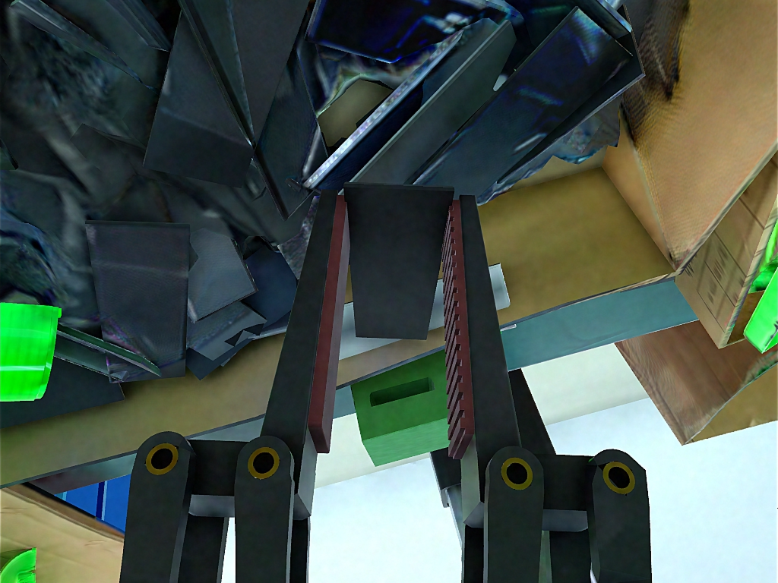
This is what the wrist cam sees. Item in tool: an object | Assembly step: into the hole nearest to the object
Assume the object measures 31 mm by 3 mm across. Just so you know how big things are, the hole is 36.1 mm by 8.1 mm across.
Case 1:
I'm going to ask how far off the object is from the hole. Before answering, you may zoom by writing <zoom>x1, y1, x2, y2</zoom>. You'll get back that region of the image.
<zoom>250, 130, 560, 440</zoom>
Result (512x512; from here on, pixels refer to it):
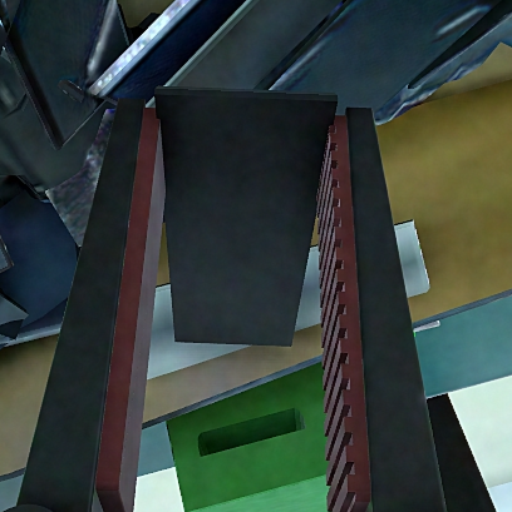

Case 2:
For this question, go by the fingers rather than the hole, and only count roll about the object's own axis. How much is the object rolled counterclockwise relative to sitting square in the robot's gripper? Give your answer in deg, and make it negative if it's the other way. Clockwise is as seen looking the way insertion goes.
0.0

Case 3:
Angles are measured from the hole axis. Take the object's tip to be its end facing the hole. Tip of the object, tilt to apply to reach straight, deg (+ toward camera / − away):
2.1°

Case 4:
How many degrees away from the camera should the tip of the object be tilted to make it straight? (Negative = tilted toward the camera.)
-2.1°

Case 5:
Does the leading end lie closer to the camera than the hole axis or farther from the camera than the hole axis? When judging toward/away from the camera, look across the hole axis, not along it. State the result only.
farther

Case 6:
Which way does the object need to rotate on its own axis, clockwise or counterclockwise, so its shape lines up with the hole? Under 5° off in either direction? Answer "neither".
counterclockwise

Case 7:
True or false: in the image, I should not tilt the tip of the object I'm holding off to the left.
True

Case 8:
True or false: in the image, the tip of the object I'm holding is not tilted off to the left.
False

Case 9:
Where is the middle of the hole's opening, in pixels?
(250, 431)

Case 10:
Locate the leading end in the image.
(233, 339)

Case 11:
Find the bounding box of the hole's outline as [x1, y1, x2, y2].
[198, 409, 305, 456]

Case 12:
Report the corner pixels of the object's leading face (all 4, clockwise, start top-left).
(175, 332), (291, 336), (291, 346), (174, 342)

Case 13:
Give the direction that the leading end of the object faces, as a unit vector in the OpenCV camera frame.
[-0.02, 0.53, 0.85]

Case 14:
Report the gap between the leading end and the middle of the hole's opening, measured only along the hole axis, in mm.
62

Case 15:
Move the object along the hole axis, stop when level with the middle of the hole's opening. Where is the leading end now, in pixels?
(252, 426)
